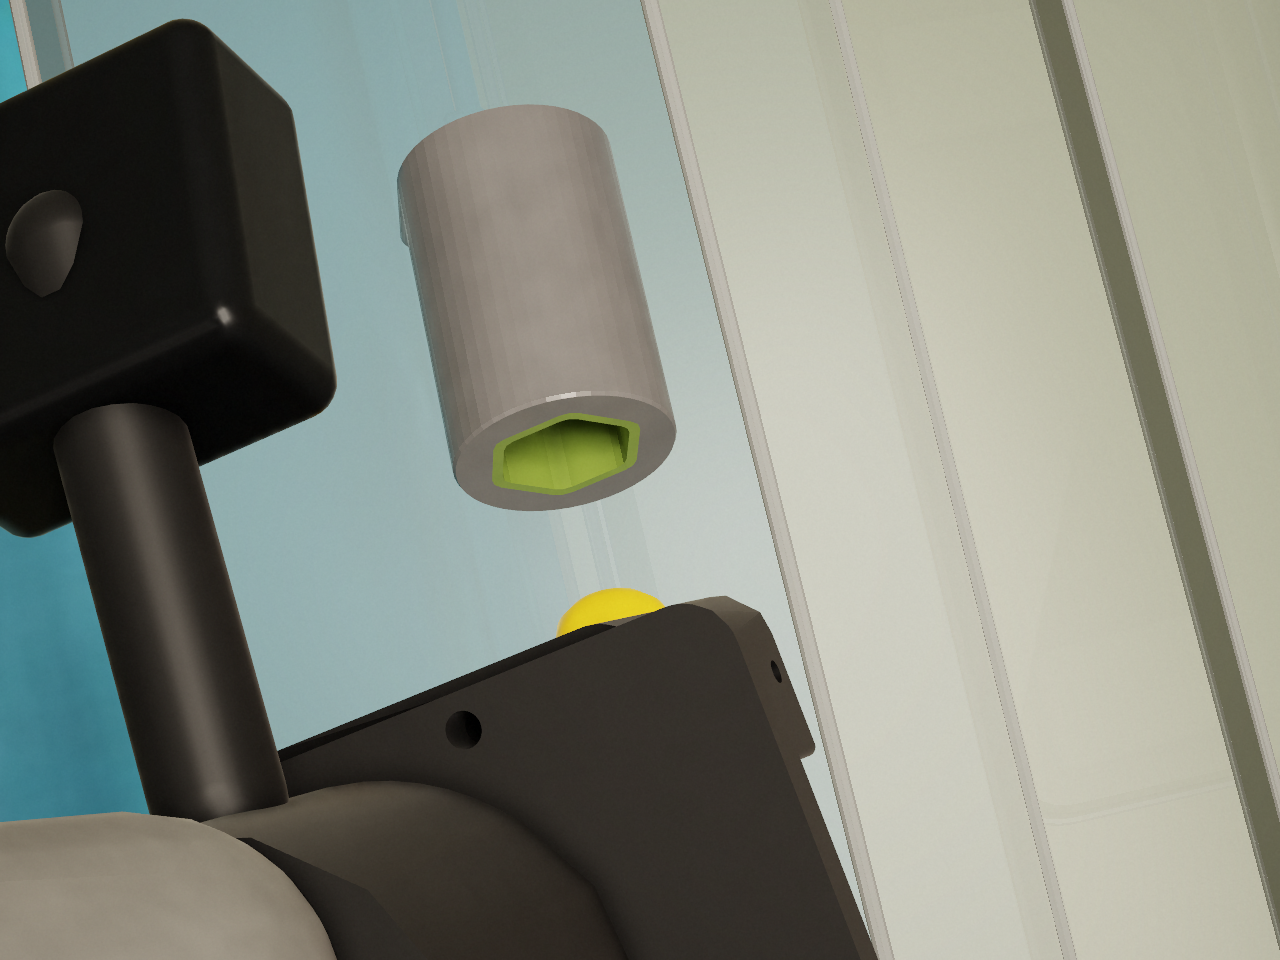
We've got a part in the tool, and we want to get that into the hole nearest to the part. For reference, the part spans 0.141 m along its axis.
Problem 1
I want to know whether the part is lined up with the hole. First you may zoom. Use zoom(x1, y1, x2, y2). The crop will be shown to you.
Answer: zoom(430, 340, 760, 670)
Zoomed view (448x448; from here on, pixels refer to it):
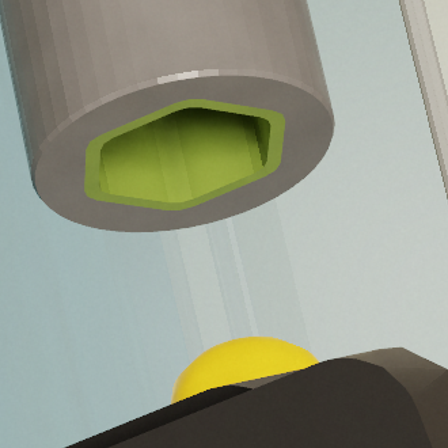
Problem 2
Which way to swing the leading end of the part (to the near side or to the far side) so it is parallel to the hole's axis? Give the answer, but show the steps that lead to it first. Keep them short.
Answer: Leading end at (242, 358)
10 mm back along its center line: (258, 443)
If it were straight, that would be at (260, 445)
The difference has a component of 2.4 px to the near side
At about 4.27 px/mm, that's 2.4 / 4.27 = 0.6 mm
Its rear end leans asin(0.6 / 10) = 3° that way, so its leading end points to the far side
Answer: Near side
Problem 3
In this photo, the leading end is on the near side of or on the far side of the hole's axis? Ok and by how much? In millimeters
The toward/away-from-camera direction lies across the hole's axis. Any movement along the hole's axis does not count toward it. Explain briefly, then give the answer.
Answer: Leading end at (242, 358), hole at (184, 155)
Gap along the axis ≈ 25.0 mm
Pushed straight in, it lands at (196, 146)
Its miss has a component of 6.2 px to the near side
Scale that way ≈ 4.66 px/mm
Offset = 6.2 / 4.66 = 1.3 mm
Answer: Near side, 1.3 mm
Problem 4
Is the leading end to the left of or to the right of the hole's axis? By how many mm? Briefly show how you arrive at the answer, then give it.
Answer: Leading end at (242, 358), hole at (184, 155)
Gap along the axis ≈ 25.0 mm
Pushed straight in, it lands at (196, 146)
Its miss has a component of 13.4 px right
Scale that way ≈ 9.62 px/mm
Offset = 13.4 / 9.62 = 1.4 mm
Answer: Right, 1.4 mm
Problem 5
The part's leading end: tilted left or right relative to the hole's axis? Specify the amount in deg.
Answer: Right, 1 degree
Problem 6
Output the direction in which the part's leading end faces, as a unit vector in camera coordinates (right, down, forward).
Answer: [-0.17, -0.83, 0.52]
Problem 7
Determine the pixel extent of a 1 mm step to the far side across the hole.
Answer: 4.6
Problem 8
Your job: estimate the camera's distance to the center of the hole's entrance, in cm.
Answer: 49.4 cm
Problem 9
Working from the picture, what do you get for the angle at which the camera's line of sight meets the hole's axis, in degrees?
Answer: 61 degrees
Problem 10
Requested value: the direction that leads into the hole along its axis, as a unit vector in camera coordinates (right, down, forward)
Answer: [-0.19, -0.86, 0.47]
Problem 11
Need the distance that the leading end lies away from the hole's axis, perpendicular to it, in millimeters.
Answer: 1.9 mm
